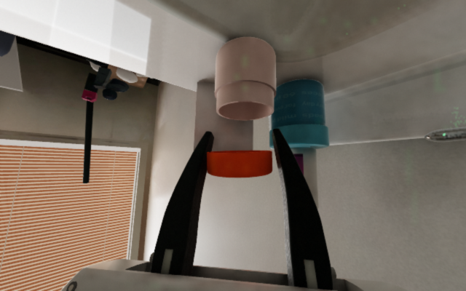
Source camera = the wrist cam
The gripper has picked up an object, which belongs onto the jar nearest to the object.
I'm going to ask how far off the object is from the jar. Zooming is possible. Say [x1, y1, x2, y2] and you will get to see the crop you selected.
[200, 80, 320, 200]
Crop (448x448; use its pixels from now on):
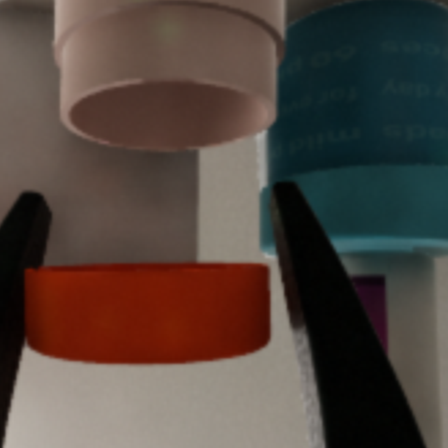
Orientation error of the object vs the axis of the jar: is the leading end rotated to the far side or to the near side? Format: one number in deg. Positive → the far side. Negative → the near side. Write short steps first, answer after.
If it were straight, the object would be seen about 85° from end-on
It's seen about 92° from end-on
Its rear end leans 92 - 85 = 7° to the far side, so its leading end points to the near side
Answer: -7
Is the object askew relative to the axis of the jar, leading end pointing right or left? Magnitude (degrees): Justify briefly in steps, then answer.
Leading end at (145, 266)
10 mm back along its center line: (146, 309)
If it were straight, that would be at (145, 309)
The difference has a component of 1.6 px right
At about 4.38 px/mm, that's 1.6 / 4.38 = 0.4 mm
Its rear end leans asin(0.4 / 10) = 2° that way, so its leading end points left
Answer: 2° left
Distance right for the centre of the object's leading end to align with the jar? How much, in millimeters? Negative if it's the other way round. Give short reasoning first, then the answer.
Leading end at (145, 266), jar at (166, 120)
Gap along the axis ≈ 34.9 mm
Pushed straight on, it lands at (148, 120)
Its miss has a component of 18.4 px left
Scale that way ≈ 4.23 px/mm
Offset = 18.4 / 4.23 = 4.3 mm
Answer: 4.3
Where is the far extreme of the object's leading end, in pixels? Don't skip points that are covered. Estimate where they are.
(147, 262)
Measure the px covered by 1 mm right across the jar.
4.2
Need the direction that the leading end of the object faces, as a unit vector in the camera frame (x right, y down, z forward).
[-0.02, -1.00, 0.00]
